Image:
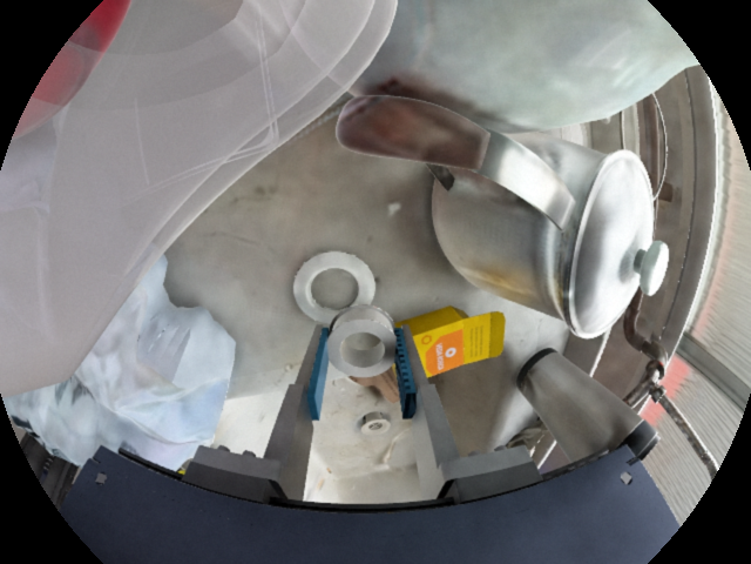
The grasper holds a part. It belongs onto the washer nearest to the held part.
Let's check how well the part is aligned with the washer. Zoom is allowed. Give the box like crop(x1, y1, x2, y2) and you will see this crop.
crop(270, 180, 460, 370)
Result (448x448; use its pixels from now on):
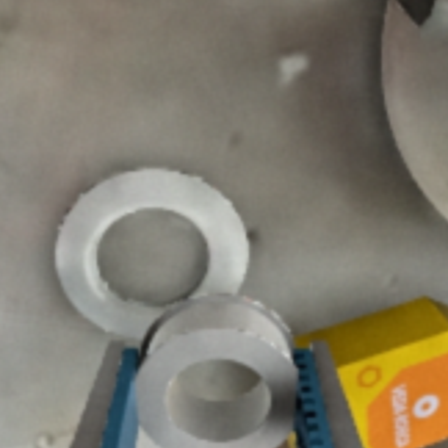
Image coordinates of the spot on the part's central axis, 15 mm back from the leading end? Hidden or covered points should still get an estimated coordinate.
x=218, y=401
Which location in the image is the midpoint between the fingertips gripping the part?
x=218, y=375
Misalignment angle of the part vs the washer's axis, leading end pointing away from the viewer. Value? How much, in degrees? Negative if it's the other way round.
3
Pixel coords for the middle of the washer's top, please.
x=152, y=259
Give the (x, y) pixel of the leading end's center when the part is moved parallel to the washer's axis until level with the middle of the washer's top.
x=199, y=295
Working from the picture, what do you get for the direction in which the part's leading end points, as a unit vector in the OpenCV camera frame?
[-0.03, -0.38, 0.92]
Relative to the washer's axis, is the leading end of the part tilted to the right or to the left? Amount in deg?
right, 9°
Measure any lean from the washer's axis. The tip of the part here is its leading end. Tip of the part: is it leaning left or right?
Right.
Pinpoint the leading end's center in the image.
x=218, y=362
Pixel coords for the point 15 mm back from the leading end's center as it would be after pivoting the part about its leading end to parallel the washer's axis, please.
x=230, y=402
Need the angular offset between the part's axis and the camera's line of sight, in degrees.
33°
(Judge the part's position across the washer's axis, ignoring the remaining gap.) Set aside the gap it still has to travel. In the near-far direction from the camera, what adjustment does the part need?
Move it nearer the camera.
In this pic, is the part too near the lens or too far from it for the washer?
Too far
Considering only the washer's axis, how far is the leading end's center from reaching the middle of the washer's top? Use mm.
33.1 mm
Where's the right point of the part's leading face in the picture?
x=296, y=351
